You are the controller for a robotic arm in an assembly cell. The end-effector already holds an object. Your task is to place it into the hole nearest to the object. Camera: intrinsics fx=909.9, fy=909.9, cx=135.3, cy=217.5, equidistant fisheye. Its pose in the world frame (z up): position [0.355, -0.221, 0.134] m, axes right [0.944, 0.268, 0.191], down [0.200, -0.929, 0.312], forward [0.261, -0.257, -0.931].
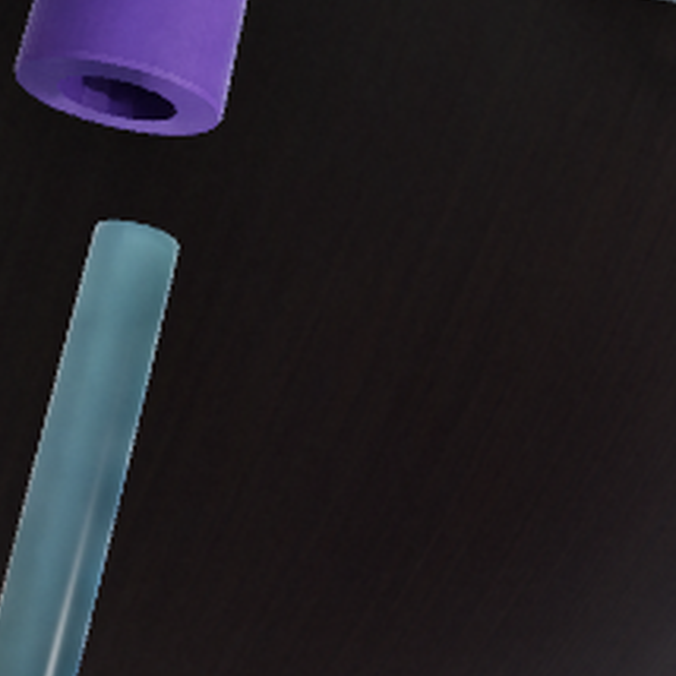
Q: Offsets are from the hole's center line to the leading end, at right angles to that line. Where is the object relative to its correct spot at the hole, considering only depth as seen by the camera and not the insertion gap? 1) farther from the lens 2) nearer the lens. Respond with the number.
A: 2
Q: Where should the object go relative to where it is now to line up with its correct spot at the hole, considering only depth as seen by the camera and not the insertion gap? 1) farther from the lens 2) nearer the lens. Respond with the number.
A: 1
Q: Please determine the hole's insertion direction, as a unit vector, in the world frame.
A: [0.06, 0.91, -0.42]
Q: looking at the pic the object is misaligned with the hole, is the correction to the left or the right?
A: to the left
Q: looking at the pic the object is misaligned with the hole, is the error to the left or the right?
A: to the right
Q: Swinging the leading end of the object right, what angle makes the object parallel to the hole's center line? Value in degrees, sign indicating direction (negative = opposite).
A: -1
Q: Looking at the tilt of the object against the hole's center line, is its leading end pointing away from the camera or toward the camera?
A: Away
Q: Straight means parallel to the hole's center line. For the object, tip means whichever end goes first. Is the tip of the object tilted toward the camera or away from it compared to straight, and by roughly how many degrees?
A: Away from the camera, 9°
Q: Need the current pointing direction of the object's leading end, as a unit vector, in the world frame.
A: [0.12, 0.83, -0.55]
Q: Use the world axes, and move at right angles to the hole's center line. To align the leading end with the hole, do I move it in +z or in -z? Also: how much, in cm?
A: -z, 0.28 cm
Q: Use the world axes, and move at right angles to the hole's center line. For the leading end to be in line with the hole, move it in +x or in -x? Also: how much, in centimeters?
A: -x, 0.41 cm
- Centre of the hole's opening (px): (116, 99)
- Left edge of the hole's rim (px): (56, 85)
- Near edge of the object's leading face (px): (141, 223)
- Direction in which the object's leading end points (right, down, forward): [0.23, -0.92, 0.33]
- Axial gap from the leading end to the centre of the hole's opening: 1.27 cm
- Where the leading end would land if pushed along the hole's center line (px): (167, 104)
